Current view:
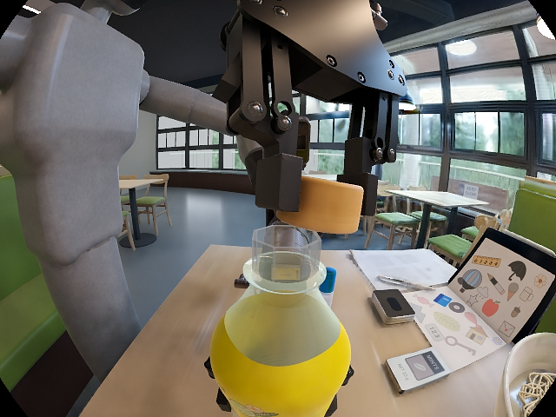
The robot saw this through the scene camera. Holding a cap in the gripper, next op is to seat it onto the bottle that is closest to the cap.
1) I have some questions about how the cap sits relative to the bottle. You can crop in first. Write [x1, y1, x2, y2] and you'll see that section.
[200, 60, 420, 280]
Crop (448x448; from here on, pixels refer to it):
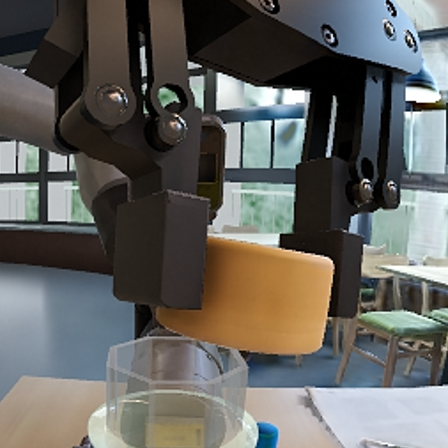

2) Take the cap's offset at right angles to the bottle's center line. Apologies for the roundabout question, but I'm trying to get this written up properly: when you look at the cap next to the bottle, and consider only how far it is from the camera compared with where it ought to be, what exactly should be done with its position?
Move it closer to the camera

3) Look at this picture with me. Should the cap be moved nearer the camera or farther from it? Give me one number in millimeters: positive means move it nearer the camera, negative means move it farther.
+5.7 mm

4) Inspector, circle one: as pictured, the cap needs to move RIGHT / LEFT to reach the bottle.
Left

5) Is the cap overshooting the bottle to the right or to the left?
right

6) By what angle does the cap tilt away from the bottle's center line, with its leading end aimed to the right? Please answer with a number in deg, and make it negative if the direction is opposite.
-6
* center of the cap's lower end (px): x=238, y=331
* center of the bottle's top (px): x=175, y=357
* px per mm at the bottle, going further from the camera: 1.9
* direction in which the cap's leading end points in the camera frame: [-0.15, 0.98, 0.15]
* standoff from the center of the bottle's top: 3.8 mm
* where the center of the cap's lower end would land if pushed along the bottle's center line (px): x=237, y=350
